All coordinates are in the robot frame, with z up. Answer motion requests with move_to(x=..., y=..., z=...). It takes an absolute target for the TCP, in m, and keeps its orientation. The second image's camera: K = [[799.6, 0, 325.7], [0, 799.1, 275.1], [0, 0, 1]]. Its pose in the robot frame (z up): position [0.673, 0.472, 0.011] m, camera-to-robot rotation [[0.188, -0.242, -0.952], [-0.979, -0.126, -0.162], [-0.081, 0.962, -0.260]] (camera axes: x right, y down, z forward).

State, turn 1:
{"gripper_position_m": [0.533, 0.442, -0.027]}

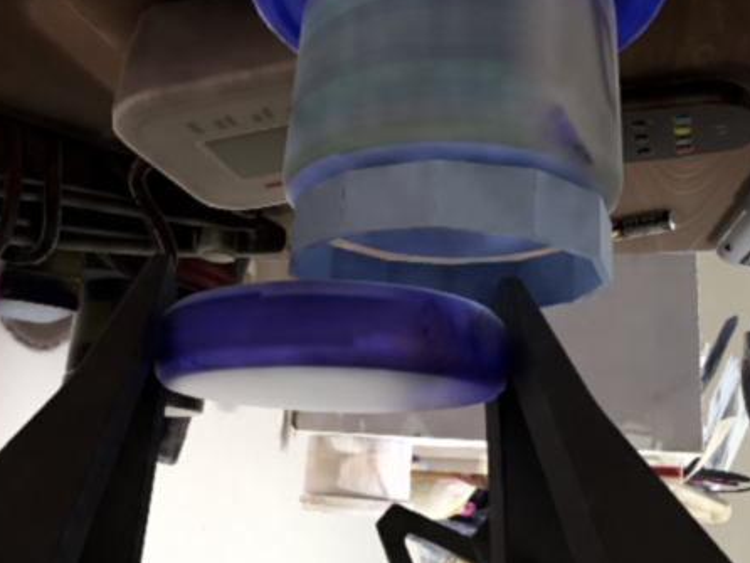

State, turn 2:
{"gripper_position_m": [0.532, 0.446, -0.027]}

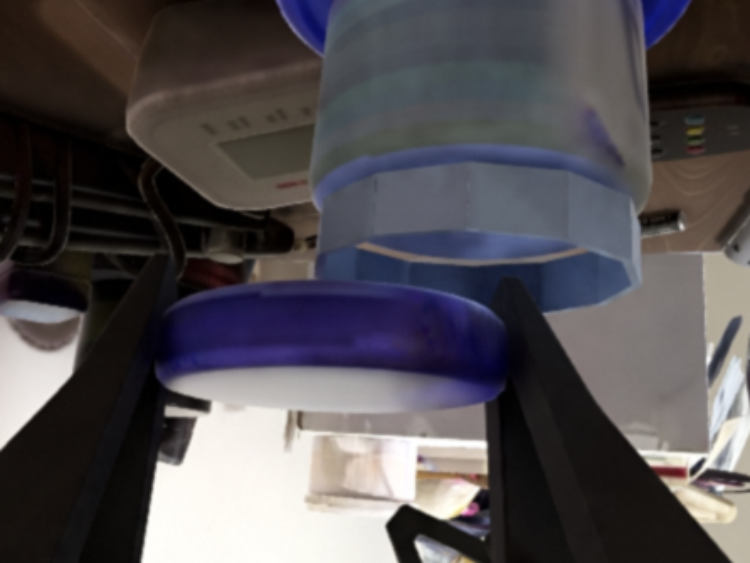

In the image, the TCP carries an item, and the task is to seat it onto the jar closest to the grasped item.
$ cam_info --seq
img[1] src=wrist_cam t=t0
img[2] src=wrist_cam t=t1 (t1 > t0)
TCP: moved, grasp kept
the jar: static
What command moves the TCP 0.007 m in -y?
move_to(x=0.532, y=0.439, z=-0.027)
